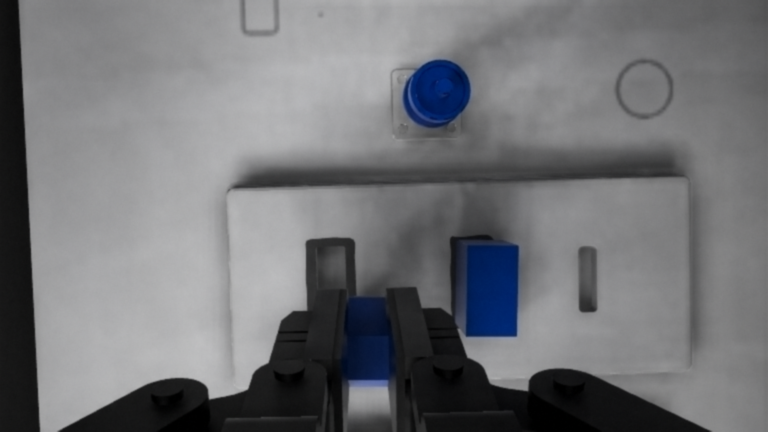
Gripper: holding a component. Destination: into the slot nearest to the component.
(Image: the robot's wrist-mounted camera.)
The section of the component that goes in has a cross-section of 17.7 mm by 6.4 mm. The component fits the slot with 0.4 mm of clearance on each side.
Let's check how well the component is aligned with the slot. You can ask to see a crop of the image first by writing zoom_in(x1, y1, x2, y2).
zoom_in(280, 142, 570, 432)
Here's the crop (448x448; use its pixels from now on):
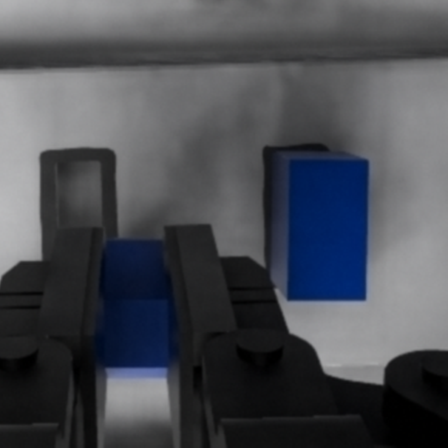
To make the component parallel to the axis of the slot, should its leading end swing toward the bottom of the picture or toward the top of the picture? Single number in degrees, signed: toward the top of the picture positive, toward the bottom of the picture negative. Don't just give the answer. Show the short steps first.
Leading end at (134, 293)
20 mm back along its center line: (135, 323)
If it were straight, that would be at (139, 322)
The difference has a component of 0.7 px toward the bottom of the picture
At about 7.06 px/mm, that's 0.7 / 7.06 = 0.1 mm
Its back end leans asin(0.1 / 20) = 0° that way
Final answer: 0
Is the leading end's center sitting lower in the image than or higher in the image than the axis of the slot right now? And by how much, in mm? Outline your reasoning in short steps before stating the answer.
Leading end at (134, 293), slot at (79, 221)
Gap along the axis ≈ 2.5 mm
Pushed straight in, it lands at (133, 289)
Its miss has a component of 68.6 px toward the bottom of the picture
Scale that way ≈ 6.21 px/mm
Offset = 68.6 / 6.21 = 11.0 mm
Final answer: Lower, 11.0 mm
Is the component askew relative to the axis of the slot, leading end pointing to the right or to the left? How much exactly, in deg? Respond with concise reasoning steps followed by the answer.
Leading end at (134, 293)
20 mm back along its center line: (135, 323)
If it were straight, that would be at (139, 322)
The difference has a component of 3.4 px to the left
At about 7.13 px/mm, that's 3.4 / 7.13 = 0.5 mm
Its back end leans asin(0.5 / 20) = 1° that way, so its leading end points to the right
Final answer: Right, 1 degree
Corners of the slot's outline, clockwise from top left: (55, 161), (100, 160), (103, 281), (58, 283)
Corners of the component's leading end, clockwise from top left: (114, 237), (154, 237), (154, 348), (114, 348)
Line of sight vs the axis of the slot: 8 degrees
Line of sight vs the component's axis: 12 degrees
